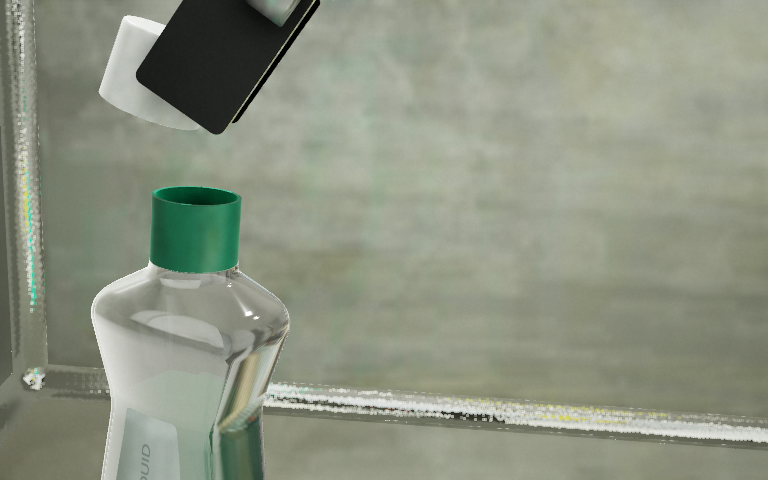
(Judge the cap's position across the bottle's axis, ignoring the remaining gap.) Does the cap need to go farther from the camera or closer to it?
Closer to the camera, by 8.9 mm.
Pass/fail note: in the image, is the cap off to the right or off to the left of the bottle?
Off to the left
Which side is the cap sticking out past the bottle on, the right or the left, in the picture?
left
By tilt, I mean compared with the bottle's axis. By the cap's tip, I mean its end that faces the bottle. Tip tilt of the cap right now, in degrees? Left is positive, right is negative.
+16°
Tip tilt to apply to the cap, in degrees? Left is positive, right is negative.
-16°
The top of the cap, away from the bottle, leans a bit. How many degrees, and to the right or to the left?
16° to the right
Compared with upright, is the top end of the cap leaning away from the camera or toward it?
toward
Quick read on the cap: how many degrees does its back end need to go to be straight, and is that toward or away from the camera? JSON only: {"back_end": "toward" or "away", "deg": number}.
{"back_end": "away", "deg": 5}
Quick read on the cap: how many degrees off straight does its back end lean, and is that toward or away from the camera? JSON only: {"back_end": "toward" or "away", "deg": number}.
{"back_end": "toward", "deg": 5}
